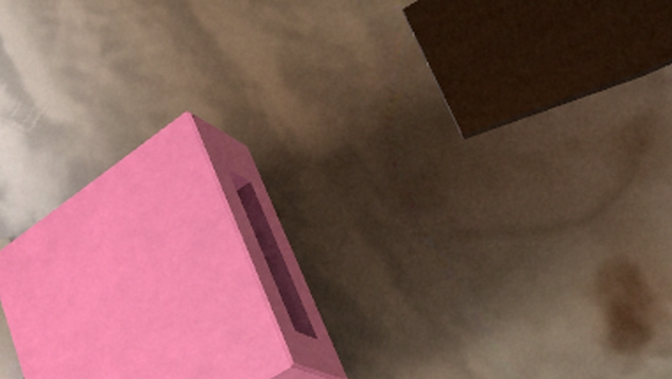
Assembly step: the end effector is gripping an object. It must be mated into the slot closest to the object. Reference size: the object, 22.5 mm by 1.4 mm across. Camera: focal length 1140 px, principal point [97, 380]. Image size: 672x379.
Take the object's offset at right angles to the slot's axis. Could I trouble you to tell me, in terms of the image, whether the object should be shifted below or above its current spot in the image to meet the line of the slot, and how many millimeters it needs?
Below, 8.1 mm
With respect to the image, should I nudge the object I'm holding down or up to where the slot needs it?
down
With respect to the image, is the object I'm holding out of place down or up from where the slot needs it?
up
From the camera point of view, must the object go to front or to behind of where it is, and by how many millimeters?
To behind, 13.2 mm
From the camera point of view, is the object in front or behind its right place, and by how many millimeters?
In front, 13.2 mm
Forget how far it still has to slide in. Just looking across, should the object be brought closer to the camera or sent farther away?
farther away
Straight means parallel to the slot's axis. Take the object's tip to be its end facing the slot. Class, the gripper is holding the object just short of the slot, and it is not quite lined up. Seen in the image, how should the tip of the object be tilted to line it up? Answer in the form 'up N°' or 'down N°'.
down 10°
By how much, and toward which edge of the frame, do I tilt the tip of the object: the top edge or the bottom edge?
10° toward the bottom edge
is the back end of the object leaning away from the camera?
yes
